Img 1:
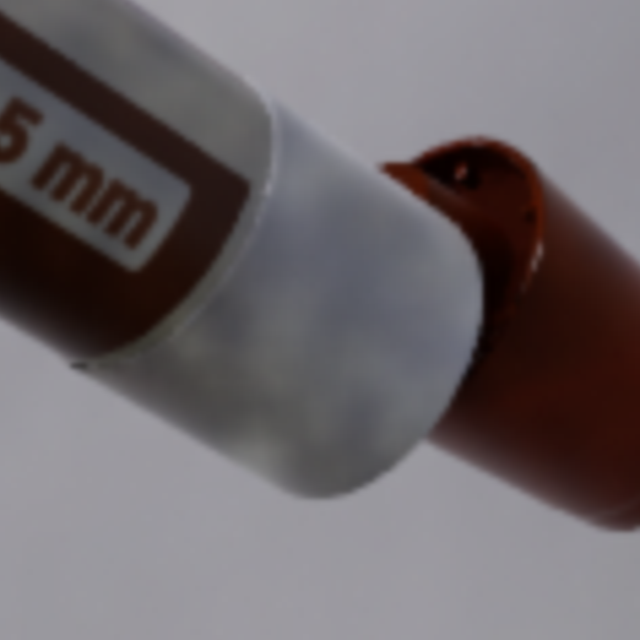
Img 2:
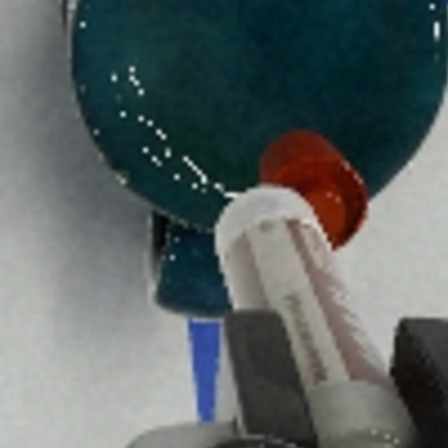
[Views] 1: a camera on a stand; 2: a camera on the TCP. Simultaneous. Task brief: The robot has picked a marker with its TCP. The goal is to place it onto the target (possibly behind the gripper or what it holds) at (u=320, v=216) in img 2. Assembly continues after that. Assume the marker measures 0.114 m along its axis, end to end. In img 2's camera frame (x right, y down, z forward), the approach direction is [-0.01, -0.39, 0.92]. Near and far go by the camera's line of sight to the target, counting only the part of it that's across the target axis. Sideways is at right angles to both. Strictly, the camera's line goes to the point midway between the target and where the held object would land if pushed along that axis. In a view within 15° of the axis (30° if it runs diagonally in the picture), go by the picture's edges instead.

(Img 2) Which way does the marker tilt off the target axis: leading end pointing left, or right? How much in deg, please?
left, 1°

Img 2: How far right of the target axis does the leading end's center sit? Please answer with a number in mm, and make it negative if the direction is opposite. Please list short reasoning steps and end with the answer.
Leading end at [266, 235], target at [320, 216]
Gap along the axis ≈ 0.3 mm
Pushed straight on, it lands at [266, 234]
Its miss has a component of 56.1 px left
Scale that way ≈ 5.88 px/mm
Offset = 56.1 / 5.88 = 9.5 mm
Answer: -9.5

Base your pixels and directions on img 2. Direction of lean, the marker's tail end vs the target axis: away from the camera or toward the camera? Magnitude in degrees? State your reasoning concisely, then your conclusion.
If it were straight, the marker would be seen about 20° from end-on
It's seen about 19° from end-on
Its tail end leans 20 - 19 = 1° toward the camera, so its leading end points away from the camera
Answer: toward, 1°
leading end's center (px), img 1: [365, 354]
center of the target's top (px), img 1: [365, 225]
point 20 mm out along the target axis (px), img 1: [125, 55]
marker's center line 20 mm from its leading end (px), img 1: [107, 186]
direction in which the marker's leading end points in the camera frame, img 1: [0.66, 0.53, 0.54]
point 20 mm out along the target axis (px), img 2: [337, 257]
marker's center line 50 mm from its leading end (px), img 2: [307, 346]
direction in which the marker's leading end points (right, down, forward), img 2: [-0.01, -0.37, 0.93]
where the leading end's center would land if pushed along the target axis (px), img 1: [369, 357]
